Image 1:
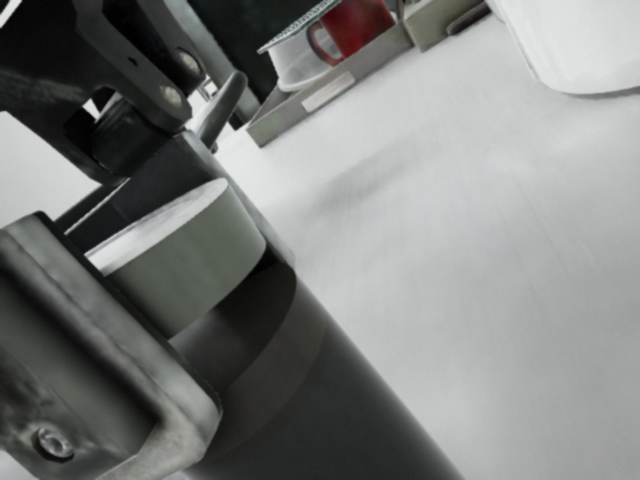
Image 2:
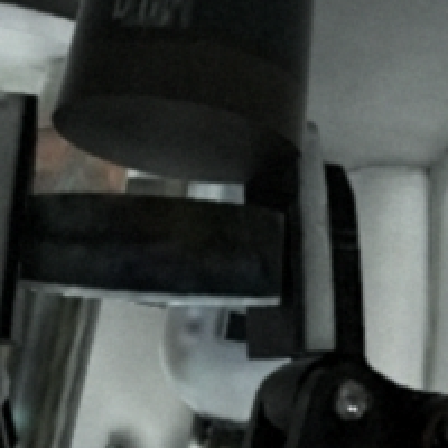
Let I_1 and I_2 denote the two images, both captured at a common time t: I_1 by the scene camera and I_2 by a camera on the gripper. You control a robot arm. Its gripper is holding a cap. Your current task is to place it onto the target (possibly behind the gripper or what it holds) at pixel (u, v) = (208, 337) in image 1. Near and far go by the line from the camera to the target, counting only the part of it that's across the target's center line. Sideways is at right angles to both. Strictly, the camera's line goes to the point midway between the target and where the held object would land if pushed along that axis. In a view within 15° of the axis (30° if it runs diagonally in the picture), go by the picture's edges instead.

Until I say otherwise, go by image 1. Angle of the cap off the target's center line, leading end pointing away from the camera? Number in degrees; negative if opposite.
-3

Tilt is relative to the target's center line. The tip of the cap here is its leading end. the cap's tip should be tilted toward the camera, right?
no

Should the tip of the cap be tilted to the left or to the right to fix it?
The tip should be tilted to the right.

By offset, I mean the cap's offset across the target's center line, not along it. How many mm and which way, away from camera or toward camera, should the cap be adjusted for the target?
1.5 mm away from the camera.

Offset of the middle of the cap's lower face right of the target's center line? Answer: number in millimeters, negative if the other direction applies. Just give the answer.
-0.8

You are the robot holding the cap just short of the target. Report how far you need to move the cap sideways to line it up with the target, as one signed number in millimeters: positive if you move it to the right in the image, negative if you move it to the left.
+0.8 mm
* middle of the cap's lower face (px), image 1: (166, 301)
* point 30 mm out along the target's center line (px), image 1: (88, 215)
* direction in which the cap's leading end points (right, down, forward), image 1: [0.49, 0.83, 0.28]
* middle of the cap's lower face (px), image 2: (151, 212)
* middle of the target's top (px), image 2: (175, 147)
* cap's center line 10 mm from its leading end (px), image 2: (147, 277)
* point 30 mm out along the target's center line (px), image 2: (138, 337)
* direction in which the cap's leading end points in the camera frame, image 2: [0.07, -0.95, 0.30]
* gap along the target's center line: 10.9 mm
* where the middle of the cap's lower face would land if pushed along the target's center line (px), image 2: (164, 145)
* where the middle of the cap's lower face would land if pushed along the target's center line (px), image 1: (207, 343)
